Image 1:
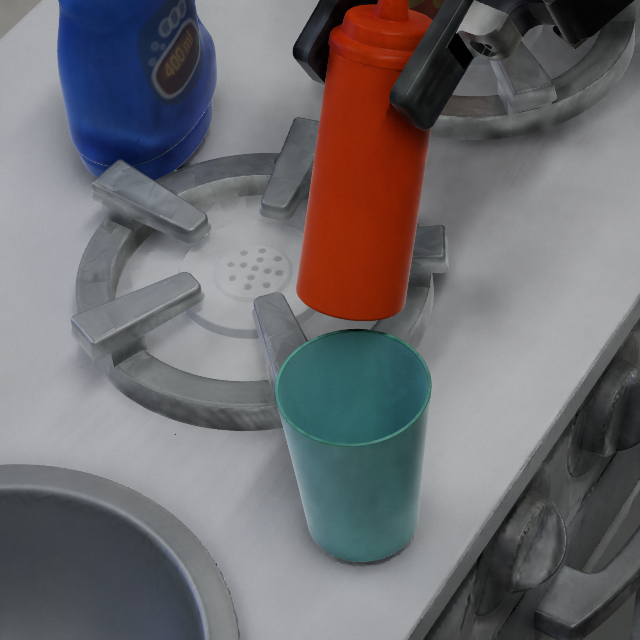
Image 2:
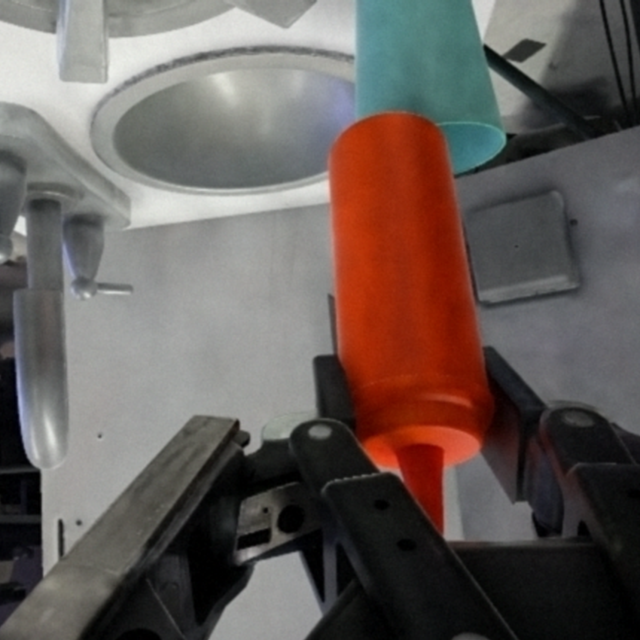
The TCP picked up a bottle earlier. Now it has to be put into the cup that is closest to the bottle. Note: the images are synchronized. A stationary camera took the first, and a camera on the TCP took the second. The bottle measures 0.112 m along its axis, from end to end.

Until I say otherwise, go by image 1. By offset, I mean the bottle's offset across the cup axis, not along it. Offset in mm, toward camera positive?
-30 mm
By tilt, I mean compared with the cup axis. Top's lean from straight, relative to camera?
21° away from the camera.
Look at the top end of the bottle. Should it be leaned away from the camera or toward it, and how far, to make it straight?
Toward the camera, 21 degrees
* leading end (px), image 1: (350, 298)
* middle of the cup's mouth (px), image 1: (353, 385)
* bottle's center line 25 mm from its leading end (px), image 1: (360, 226)
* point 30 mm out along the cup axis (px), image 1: (348, 319)
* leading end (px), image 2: (386, 156)
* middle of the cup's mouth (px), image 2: (429, 155)
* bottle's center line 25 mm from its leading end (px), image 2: (393, 220)
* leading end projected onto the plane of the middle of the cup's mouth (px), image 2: (383, 130)
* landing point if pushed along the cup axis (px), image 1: (351, 316)
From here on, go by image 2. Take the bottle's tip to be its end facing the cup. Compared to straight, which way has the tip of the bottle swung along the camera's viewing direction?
Away from the camera
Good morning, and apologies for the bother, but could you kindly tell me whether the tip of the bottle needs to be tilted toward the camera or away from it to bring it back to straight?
Toward
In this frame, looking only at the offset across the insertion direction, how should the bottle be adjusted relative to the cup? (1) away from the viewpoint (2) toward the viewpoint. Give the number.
1
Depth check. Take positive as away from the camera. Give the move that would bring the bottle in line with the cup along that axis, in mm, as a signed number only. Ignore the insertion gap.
+27
